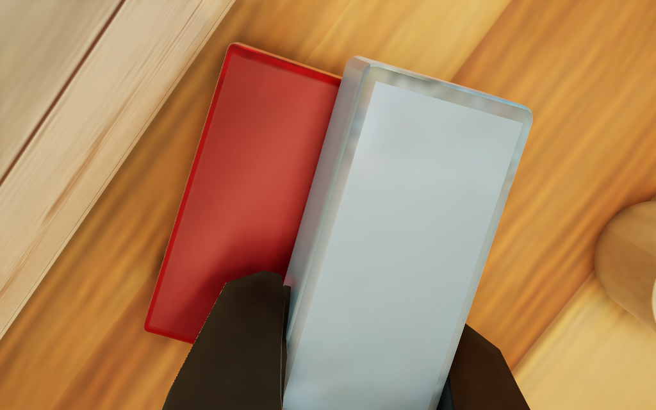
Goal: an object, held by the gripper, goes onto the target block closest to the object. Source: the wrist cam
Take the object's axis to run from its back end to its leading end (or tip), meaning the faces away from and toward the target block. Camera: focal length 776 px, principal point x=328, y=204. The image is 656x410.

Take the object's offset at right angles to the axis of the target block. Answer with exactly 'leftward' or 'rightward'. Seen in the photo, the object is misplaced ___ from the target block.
rightward
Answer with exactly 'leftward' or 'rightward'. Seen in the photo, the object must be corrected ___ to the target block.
leftward
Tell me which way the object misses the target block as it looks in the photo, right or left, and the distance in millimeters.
Right, 22.9 millimeters
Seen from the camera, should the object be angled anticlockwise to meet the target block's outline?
No
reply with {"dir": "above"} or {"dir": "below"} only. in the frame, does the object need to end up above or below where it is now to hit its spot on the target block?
{"dir": "above"}
